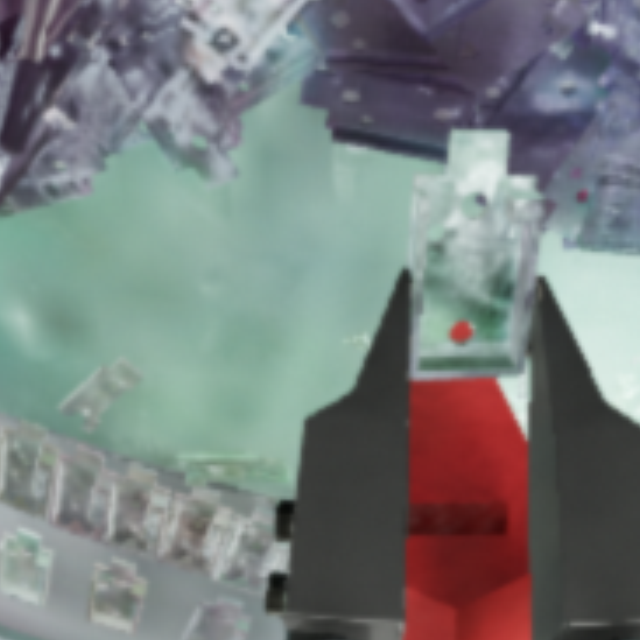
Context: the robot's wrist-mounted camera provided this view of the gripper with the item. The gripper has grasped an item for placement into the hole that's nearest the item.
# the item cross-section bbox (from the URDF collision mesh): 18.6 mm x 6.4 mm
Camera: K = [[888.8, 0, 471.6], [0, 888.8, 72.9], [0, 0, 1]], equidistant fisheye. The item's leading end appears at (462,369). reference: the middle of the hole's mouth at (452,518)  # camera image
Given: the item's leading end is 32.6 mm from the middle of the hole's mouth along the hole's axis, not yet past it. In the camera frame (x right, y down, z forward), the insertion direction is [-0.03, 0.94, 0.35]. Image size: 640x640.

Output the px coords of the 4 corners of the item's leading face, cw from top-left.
(400,361), (513,358), (525,376), (406,380)
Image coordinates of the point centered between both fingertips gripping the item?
(467,276)
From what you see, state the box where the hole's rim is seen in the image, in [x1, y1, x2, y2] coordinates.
[394, 501, 511, 534]
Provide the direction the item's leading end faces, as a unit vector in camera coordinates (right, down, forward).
[-0.09, 0.99, 0.14]
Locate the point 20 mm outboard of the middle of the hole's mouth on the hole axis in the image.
(454,439)
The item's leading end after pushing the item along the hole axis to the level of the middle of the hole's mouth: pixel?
(458,505)
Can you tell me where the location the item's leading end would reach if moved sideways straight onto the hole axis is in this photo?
(455,381)
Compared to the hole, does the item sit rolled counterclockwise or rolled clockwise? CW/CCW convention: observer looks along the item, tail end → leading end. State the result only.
Counterclockwise
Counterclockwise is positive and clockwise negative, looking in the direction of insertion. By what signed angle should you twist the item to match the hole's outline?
-10°
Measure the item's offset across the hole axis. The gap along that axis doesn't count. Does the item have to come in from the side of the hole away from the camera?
Yes
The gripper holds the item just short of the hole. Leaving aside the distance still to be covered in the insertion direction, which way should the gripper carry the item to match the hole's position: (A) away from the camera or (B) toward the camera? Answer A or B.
B
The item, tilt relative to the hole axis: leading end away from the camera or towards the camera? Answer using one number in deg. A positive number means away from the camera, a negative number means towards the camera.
-12
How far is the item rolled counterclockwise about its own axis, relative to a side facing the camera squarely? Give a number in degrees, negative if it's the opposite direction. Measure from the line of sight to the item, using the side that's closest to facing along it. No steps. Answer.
15
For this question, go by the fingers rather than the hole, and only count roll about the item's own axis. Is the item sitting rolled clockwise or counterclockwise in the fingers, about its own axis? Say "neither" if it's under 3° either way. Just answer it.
Counterclockwise
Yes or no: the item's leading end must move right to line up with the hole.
No
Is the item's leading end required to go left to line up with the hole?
Yes
